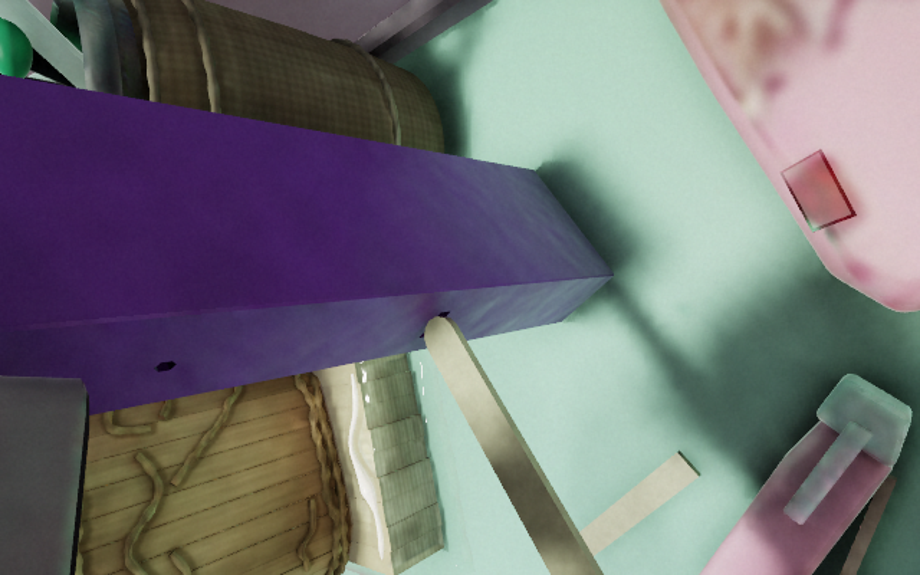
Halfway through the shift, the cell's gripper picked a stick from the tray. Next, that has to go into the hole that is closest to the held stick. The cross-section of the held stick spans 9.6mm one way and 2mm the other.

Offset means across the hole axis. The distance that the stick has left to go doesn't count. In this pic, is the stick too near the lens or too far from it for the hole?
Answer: Too near
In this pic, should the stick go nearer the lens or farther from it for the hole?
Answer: Farther
